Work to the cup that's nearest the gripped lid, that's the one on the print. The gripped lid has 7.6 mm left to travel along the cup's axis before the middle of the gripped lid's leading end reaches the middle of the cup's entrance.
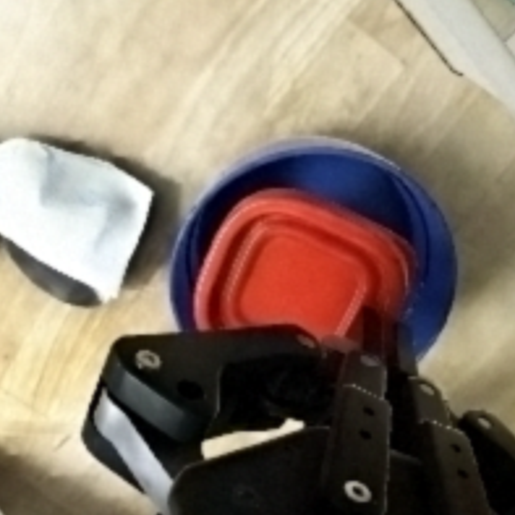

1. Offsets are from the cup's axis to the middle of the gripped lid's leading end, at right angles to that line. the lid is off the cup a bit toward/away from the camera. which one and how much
toward, 6 mm

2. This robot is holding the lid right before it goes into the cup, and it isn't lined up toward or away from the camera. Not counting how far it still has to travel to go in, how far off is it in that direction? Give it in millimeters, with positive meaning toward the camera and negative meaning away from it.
+6 mm

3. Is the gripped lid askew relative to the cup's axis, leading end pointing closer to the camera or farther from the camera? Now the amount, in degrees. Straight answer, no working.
farther, 6°

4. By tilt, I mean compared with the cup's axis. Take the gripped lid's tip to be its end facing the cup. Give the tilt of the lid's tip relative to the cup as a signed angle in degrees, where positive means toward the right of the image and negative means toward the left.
+10°

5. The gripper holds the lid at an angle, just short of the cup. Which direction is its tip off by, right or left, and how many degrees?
Right, 10 degrees
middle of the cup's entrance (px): [316, 292]
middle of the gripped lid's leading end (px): [305, 289]
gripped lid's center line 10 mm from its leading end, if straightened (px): [307, 302]
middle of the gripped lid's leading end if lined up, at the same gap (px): [318, 302]
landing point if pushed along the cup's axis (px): [303, 280]
